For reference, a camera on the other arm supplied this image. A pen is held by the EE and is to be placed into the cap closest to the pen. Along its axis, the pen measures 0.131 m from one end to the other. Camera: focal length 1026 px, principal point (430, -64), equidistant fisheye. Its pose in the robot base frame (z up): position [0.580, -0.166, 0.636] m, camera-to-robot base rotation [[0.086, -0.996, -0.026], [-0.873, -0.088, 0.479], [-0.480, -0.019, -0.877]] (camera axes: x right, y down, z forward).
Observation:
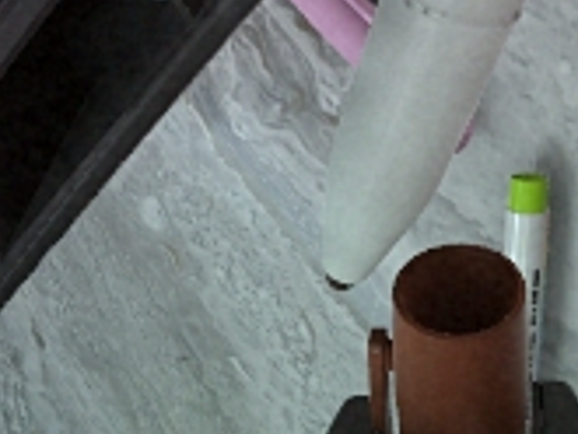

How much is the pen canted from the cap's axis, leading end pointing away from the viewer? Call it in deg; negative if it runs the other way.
+2
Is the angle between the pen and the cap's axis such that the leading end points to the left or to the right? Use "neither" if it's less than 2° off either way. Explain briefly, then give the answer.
Leading end at (337, 286)
20 mm back along its center line: (414, 92)
If it were straight, that would be at (309, 77)
The difference has a component of 103.0 px to the right
At about 15.4 px/mm, that's 103.0 / 15.4 = 6.7 mm
Its rear end leans asin(6.7 / 20) = 20° that way, so its leading end points to the left
Answer: left
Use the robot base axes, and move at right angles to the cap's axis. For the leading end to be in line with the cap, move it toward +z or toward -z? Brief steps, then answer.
Move to the right ≈ 9.5 mm, along [0.15, -0.84, -0.53]
Move away from the viewer ≈ 1.5 mm, along [0.43, 0.54, -0.73]
z: 9.5 × -0.53 + 1.5 × -0.73 = -6.1 mm
Answer: -z
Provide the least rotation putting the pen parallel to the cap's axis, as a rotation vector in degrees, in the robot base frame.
[-9, -9, 15]
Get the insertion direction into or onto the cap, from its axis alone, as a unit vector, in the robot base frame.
[-0.89, 0.12, -0.44]
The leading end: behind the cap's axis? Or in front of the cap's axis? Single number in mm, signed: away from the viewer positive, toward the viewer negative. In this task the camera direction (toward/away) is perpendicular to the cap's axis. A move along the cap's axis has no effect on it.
-1.5
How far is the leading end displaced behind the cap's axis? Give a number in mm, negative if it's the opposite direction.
-1.5
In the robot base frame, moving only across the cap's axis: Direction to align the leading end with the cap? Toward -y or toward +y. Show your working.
Move to the right ≈ 9.5 mm, along [0.15, -0.84, -0.53]
Move away from the viewer ≈ 1.5 mm, along [0.43, 0.54, -0.73]
y: 9.5 × -0.84 + 1.5 × 0.54 = -7.2 mm
Answer: -y
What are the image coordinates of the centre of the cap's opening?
(459, 288)
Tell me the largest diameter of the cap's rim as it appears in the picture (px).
118
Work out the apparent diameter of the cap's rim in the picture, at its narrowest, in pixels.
85
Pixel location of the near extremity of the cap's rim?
(465, 333)
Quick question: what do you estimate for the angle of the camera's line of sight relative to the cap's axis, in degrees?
42
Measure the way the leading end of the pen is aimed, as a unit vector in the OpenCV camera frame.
[-0.30, 0.84, 0.46]
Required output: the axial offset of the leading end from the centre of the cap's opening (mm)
2.9
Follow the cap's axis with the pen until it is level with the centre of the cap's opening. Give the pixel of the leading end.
(340, 311)
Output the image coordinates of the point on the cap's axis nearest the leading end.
(458, 264)
